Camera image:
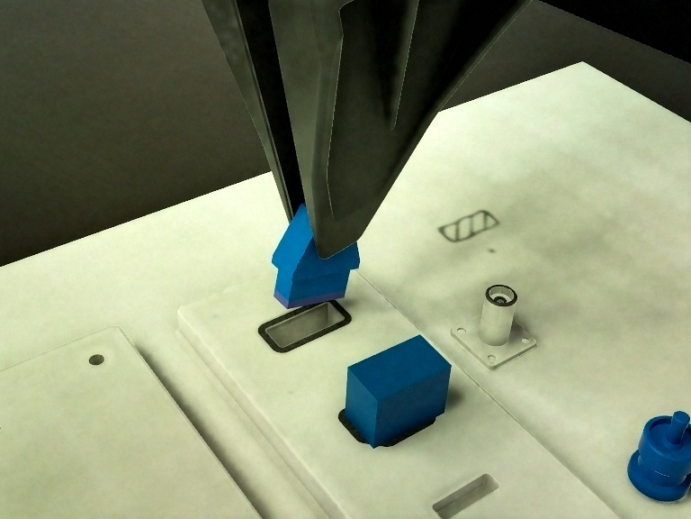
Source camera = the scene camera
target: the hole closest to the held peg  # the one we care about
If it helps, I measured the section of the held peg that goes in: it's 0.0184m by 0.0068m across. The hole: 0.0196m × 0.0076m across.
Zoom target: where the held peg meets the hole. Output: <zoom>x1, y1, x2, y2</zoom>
<zoom>230, 240, 380, 390</zoom>
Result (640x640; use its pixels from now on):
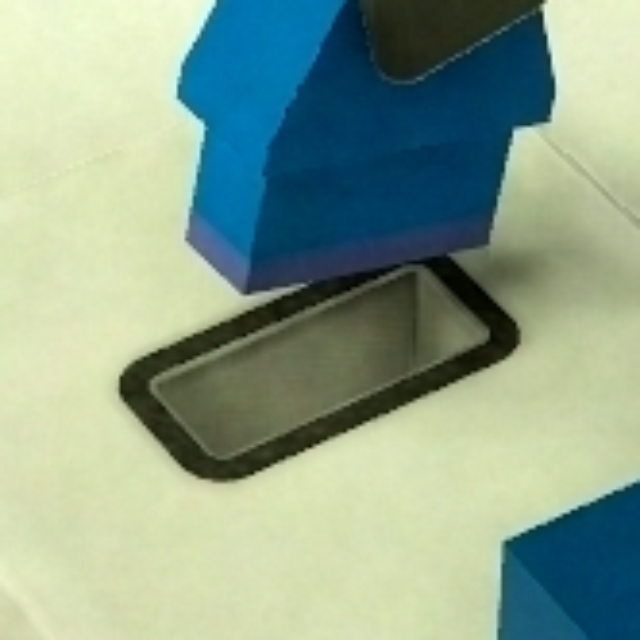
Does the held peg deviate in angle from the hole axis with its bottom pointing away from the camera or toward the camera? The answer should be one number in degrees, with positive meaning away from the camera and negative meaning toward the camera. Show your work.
Bottom at (338, 243)
10 mm back along its center line: (366, 102)
If it were straight, that would be at (341, 119)
The difference has a component of 20.9 px away from the camera
At about 10.71 px/mm, that's 20.9 / 10.71 = 2.0 mm
Its back end leans asin(2.0 / 10) = 12° that way, so its bottom points toward the camera
Final answer: -12
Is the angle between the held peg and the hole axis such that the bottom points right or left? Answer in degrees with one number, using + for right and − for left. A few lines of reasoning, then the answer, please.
Bottom at (338, 243)
10 mm back along its center line: (366, 102)
If it were straight, that would be at (341, 119)
The difference has a component of 24.6 px right
At about 16.74 px/mm, that's 24.6 / 16.74 = 1.5 mm
Its back end leans asin(1.5 / 10) = 9° that way, so its bottom points left
Final answer: -9
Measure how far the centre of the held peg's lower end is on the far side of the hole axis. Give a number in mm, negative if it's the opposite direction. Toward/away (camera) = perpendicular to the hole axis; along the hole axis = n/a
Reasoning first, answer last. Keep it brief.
Bottom at (338, 243), hole at (320, 359)
Gap along the axis ≈ 6.4 mm
Pushed straight in, it lands at (336, 319)
Its miss has a component of 39.7 px away from the camera
Scale that way ≈ 11.06 px/mm
Offset = 39.7 / 11.06 = 3.6 mm
Final answer: 3.6
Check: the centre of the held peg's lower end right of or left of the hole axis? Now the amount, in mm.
right, 0.9 mm
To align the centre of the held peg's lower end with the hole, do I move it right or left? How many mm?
left, 0.9 mm
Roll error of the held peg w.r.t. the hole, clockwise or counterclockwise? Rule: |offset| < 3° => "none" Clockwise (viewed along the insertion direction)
none
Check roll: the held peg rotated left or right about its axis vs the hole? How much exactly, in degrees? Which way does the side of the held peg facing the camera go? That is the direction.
left, 1°
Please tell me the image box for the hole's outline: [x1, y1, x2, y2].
[152, 266, 486, 456]
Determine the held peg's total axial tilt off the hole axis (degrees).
14°
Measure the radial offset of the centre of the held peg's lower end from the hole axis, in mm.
3.7 mm
